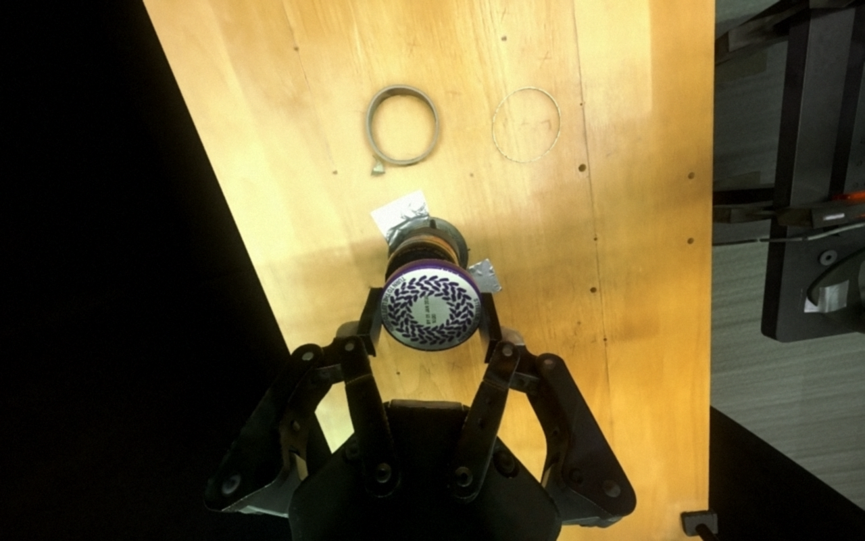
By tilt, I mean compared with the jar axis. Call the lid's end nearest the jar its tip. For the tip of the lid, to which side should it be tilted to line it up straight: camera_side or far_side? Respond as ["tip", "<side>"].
["tip", "far_side"]
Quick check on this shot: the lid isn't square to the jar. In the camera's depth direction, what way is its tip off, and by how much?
Toward the camera, 13°
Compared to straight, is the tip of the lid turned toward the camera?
Yes
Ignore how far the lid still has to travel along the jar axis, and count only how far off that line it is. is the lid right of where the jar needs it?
yes
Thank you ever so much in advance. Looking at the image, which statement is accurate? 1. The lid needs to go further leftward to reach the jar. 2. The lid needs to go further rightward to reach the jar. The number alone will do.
1
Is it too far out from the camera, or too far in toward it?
Too far in toward the camera, 2.5 mm.
